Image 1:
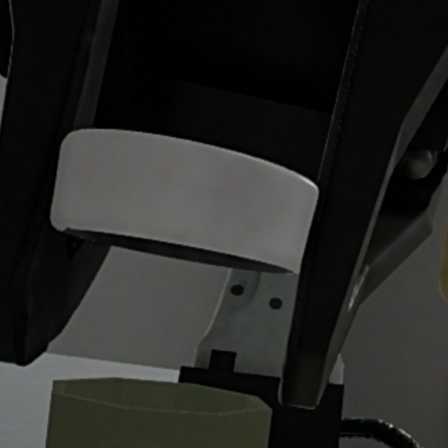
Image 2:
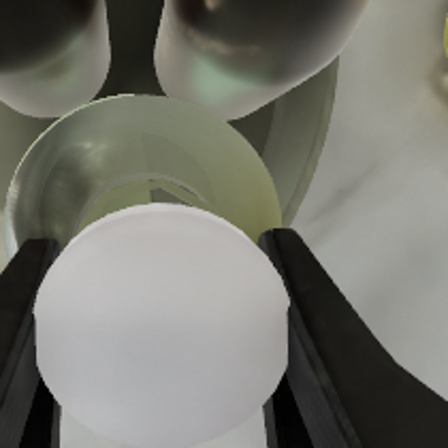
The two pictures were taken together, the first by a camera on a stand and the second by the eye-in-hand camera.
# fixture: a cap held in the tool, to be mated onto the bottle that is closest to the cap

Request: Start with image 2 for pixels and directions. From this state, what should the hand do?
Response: Tilt the cap's tail end 4° up in the image, pivoting on its leading end. Shift the cap 6 mm up in the image. Then push it straight on.
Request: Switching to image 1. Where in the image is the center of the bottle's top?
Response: (163, 394)
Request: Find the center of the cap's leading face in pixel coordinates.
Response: (183, 253)
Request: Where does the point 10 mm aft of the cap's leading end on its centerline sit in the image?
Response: (196, 175)
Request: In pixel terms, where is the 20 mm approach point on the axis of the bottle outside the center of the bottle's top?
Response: (183, 229)
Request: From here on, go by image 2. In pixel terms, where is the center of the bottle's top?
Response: (151, 257)
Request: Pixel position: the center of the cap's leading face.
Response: (161, 314)
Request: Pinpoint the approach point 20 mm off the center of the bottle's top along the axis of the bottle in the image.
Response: (157, 273)
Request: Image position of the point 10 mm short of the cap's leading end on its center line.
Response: (163, 335)
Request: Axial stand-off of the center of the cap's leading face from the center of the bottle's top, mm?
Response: 17 mm
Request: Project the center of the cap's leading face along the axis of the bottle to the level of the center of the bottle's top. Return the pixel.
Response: (155, 294)
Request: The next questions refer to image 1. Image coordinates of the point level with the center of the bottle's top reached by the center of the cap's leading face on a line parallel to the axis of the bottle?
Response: (166, 387)
